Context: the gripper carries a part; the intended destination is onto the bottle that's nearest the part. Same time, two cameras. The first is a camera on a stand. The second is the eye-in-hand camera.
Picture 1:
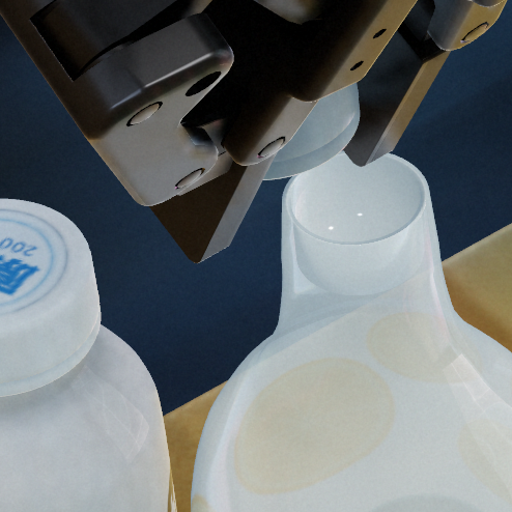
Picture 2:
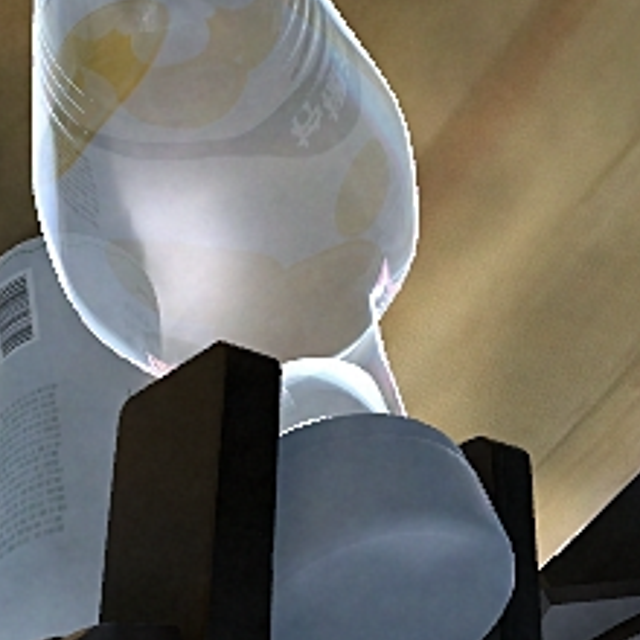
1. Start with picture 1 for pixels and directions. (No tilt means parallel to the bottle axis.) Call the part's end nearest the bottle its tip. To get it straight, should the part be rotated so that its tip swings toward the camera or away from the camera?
Away from the camera

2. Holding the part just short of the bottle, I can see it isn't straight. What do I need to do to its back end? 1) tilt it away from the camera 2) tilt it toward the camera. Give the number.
2

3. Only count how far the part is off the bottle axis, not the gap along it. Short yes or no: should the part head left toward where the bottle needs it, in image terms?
No

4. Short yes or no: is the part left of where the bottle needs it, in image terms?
Yes

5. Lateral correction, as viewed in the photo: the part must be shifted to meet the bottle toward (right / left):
Right

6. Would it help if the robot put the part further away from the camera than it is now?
No
